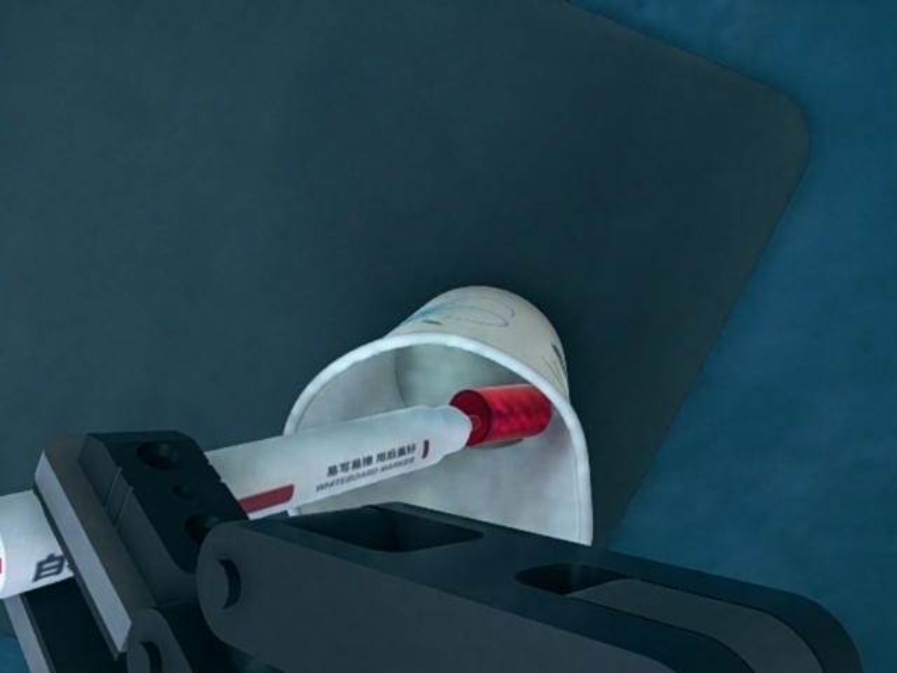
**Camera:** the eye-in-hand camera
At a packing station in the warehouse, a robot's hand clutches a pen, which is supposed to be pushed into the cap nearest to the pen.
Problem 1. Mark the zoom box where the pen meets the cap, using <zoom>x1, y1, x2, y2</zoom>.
<zoom>370, 350, 540, 520</zoom>
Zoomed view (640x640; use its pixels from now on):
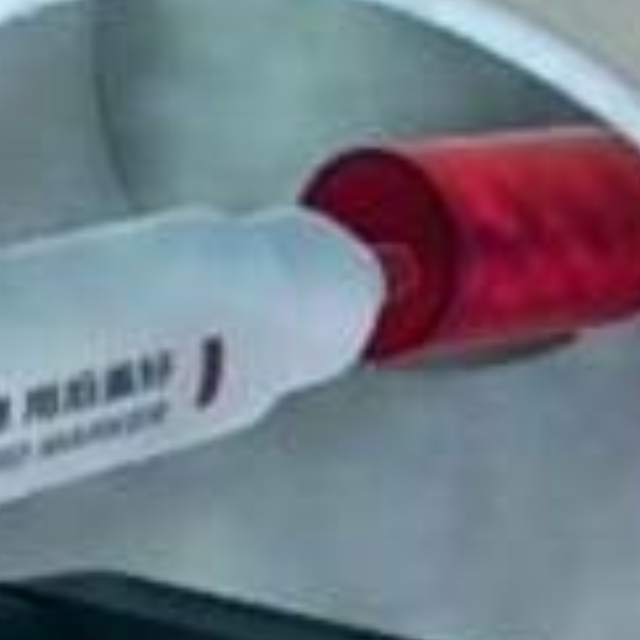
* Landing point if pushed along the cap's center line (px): (437, 263)
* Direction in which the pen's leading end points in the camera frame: [0.55, -0.05, 0.83]
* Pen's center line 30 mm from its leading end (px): (151, 333)
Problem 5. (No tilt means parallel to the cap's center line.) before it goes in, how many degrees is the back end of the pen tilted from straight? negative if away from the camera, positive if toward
+4.5°
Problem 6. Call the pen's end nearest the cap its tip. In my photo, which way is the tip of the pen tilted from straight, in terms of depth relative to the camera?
Away from the camera
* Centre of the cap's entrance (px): (370, 254)
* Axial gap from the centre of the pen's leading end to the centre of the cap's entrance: 4.3 mm
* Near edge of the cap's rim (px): (445, 244)
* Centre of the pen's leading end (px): (401, 268)
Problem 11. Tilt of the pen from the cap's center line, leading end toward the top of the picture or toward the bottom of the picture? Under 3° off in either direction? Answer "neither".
Up
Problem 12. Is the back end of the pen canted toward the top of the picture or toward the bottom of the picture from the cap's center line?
Down
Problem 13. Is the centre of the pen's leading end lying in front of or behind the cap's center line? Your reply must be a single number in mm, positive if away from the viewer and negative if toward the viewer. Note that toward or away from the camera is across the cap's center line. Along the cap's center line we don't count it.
-5.9
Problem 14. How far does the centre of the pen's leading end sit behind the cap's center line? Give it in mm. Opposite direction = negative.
-5.9
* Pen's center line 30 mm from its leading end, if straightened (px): (118, 305)
